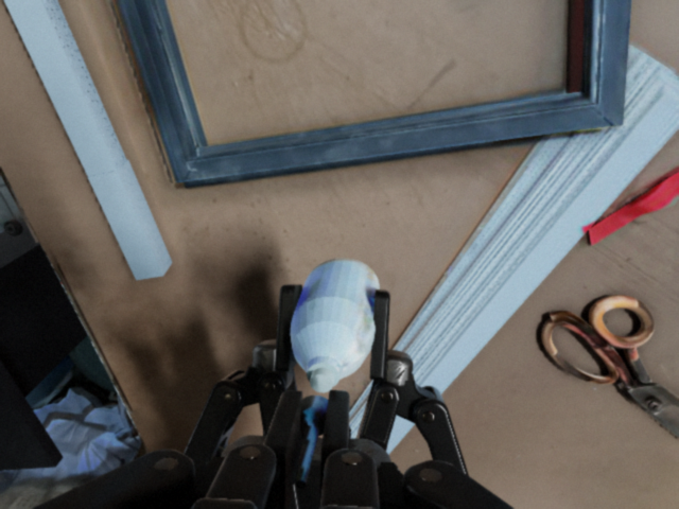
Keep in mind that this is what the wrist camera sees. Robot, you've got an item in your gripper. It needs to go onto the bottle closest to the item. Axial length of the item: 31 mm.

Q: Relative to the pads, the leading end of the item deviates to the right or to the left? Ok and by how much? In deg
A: 3° right
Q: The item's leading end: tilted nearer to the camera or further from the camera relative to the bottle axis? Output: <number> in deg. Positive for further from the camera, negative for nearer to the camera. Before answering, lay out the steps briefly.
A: If it were straight, the item would be seen about 46° from end-on
It's seen about 38° from end-on
Its tail end leans 46 - 38 = 8° nearer to the camera, so its leading end points further from the camera
So: +8
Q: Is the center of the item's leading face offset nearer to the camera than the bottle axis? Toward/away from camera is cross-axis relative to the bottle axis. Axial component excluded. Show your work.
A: Leading end at (315, 411), bottle at (321, 383)
Gap along the axis ≈ 18.5 mm
Pushed straight on, it lands at (323, 375)
Its miss has a component of 9.0 px nearer to the camera
Scale that way ≈ 2.04 px/mm
Offset = 9.0 / 2.04 = 4.4 mm
So: yes
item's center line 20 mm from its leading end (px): (306, 453)
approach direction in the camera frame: [0.12, -0.44, 0.89]
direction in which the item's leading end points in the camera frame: [0.09, -0.32, 0.94]
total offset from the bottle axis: 4.4 mm
